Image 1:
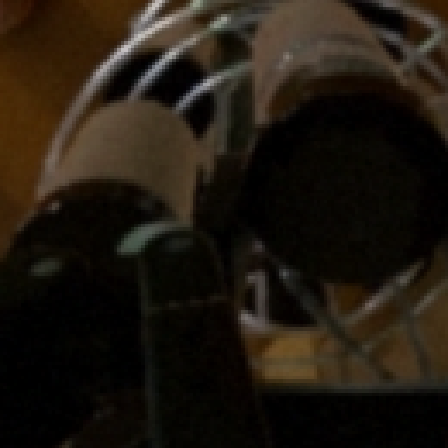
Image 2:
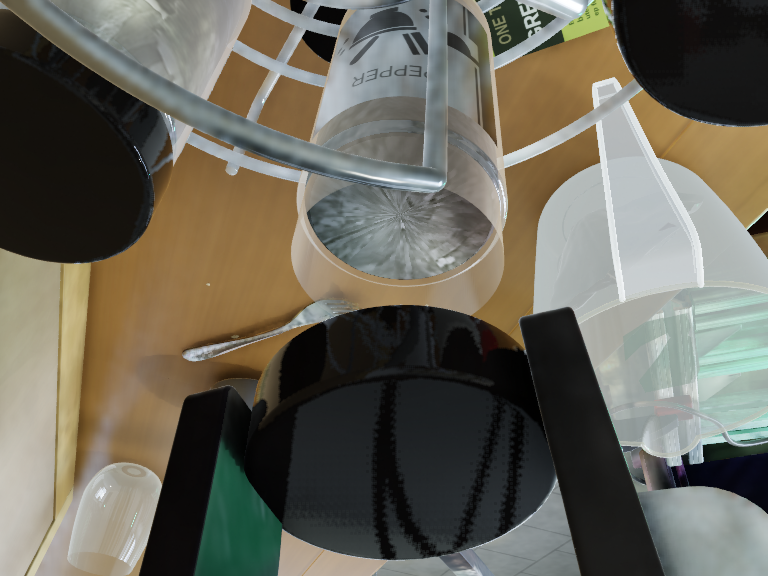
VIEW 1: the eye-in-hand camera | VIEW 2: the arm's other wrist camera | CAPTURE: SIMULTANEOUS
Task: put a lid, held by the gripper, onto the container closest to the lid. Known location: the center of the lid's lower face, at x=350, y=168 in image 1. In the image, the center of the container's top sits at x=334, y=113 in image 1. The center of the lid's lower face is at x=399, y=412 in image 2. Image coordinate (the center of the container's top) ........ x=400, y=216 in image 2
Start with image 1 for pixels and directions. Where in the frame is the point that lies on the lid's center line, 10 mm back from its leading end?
x=351, y=190
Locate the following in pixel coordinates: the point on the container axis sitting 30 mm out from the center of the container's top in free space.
x=348, y=151
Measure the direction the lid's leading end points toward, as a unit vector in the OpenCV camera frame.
[-0.04, -0.38, 0.92]
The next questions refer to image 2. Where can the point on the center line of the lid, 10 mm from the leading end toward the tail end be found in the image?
x=402, y=467
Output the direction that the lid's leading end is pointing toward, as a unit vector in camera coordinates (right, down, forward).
[-0.02, -0.63, 0.78]
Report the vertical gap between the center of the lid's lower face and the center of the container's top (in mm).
45.7
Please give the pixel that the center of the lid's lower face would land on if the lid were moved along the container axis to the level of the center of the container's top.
x=410, y=222
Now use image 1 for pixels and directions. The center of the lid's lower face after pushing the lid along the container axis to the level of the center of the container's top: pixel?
x=329, y=106
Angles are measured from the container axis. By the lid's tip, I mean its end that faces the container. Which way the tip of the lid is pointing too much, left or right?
It points too much to the right.
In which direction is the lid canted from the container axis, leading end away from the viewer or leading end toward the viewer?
Toward
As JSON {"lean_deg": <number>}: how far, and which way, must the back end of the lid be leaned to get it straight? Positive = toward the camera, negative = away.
{"lean_deg": 3}
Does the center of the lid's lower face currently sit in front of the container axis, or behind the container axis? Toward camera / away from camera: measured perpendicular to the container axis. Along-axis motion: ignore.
In front
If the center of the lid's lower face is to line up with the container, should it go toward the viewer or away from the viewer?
Away
